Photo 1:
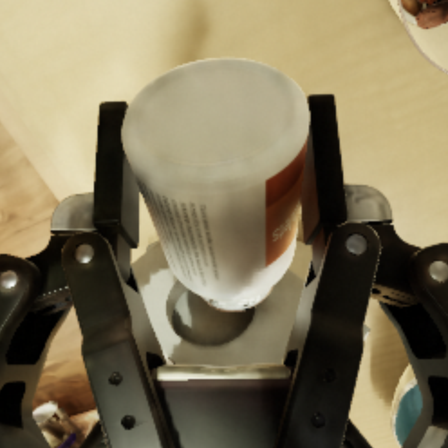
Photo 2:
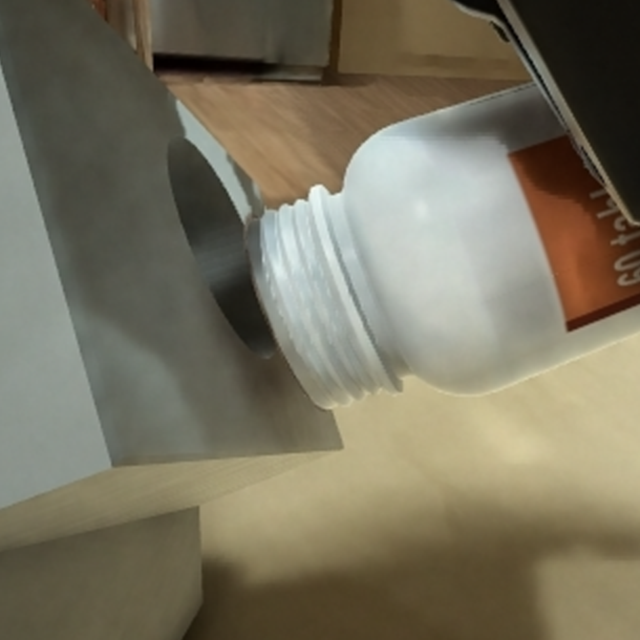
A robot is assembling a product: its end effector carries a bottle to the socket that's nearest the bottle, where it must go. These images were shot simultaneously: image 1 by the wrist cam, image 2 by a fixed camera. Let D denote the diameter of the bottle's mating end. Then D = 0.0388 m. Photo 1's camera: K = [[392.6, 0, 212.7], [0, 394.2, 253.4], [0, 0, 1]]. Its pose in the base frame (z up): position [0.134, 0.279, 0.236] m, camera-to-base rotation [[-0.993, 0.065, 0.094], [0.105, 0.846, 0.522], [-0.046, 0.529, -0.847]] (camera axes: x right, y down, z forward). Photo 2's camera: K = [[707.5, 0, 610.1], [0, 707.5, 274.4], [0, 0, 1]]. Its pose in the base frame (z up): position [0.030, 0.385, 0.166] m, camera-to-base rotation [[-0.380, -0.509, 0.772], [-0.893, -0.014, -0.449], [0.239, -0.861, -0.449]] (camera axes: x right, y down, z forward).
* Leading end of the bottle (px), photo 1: (234, 275)
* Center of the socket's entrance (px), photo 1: (210, 303)
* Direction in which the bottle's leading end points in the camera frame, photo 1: [0.11, 0.55, 0.83]
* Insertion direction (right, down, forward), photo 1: [0.11, 0.56, 0.82]
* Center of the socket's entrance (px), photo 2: (227, 248)
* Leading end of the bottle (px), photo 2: (291, 314)
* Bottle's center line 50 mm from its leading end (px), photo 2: (559, 219)
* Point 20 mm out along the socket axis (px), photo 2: (342, 213)
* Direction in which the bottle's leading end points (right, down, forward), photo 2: [-0.91, 0.35, -0.22]
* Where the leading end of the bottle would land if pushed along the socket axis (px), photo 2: (251, 328)
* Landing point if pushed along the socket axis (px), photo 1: (235, 282)
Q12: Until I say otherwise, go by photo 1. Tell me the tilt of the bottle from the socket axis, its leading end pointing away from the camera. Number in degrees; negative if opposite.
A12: +1
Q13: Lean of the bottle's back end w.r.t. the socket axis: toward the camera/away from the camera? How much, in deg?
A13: Toward, 1°
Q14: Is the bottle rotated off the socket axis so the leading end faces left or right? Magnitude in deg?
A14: 0°
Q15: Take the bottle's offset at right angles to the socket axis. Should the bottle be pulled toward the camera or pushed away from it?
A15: pulled
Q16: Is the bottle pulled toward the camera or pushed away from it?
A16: pushed
